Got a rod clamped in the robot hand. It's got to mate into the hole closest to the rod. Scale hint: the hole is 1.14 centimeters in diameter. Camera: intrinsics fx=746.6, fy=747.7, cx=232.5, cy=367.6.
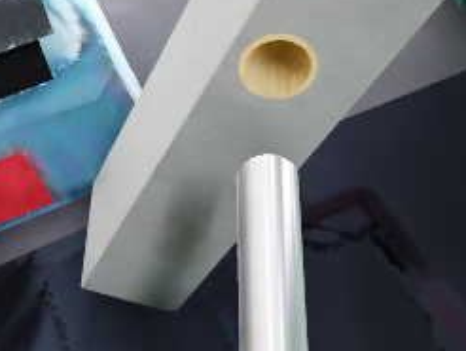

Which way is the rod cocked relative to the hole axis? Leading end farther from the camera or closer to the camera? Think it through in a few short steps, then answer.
Leading end at (267, 170)
20 mm back along its center line: (271, 280)
If it were straight, that would be at (269, 272)
The difference has a component of 8.3 px farther from the camera
At about 3.8 px/mm, that's 8.3 / 3.8 = 2.2 mm
Its back end leans asin(2.2 / 20) = 6° that way, so its leading end points closer to the camera
Final answer: closer

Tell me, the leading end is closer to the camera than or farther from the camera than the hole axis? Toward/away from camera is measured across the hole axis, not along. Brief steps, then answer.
Leading end at (267, 170), hole at (278, 67)
Gap along the axis ≈ 21.8 mm
Pushed straight in, it lands at (265, 76)
Its miss has a component of 7.8 px farther from the camera
Scale that way ≈ 4.67 px/mm
Offset = 7.8 / 4.67 = 1.7 mm
Final answer: farther

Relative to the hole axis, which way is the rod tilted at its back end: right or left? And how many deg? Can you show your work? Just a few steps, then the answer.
Leading end at (267, 170)
20 mm back along its center line: (271, 280)
If it were straight, that would be at (269, 272)
The difference has a component of 1.8 px right
At about 6.62 px/mm, that's 1.8 / 6.62 = 0.3 mm
Its back end leans asin(0.3 / 20) = 1° that way, so its leading end points left
Final answer: 1° right
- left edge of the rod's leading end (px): (236, 172)
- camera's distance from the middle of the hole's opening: 14.0 cm
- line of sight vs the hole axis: 40°
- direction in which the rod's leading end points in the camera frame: [-0.01, -0.93, 0.37]
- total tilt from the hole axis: 6°
